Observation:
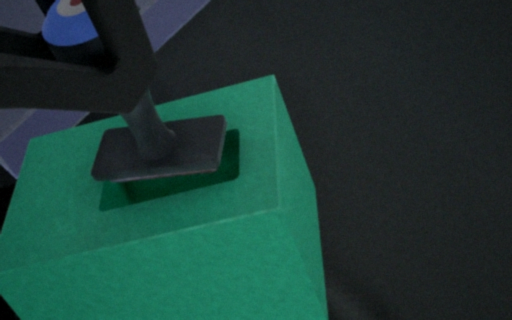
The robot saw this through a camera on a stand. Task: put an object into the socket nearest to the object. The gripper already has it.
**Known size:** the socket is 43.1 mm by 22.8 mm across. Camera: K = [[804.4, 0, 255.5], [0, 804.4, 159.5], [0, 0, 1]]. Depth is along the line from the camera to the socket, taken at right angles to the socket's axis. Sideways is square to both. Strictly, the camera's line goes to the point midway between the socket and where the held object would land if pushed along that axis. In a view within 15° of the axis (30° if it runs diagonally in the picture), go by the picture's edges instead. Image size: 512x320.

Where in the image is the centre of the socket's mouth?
(170, 169)
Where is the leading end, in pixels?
(167, 163)
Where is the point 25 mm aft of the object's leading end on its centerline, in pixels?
(134, 104)
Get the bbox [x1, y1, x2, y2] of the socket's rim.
[97, 127, 239, 212]
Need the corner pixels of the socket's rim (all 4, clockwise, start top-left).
(107, 161), (239, 127), (239, 178), (97, 212)
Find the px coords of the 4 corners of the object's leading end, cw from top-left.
(120, 153), (224, 141), (218, 174), (111, 185)
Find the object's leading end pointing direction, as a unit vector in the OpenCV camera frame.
[0.28, 0.65, 0.71]
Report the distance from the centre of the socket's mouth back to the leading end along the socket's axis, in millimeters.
2
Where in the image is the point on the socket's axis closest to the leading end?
(167, 163)
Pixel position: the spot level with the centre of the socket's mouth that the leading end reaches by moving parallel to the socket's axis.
(170, 169)
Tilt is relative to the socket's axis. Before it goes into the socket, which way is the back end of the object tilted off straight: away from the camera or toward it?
The back end is tilted 6° toward the camera.
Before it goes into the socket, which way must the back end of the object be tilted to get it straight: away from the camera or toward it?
The back end must be tilted 6° away from the camera.
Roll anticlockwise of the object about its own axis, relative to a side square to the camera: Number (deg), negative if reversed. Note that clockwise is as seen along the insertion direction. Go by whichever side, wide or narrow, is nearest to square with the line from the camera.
-32
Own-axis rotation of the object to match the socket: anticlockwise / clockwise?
Anticlockwise
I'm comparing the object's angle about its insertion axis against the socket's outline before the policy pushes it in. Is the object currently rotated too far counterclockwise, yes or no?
No.
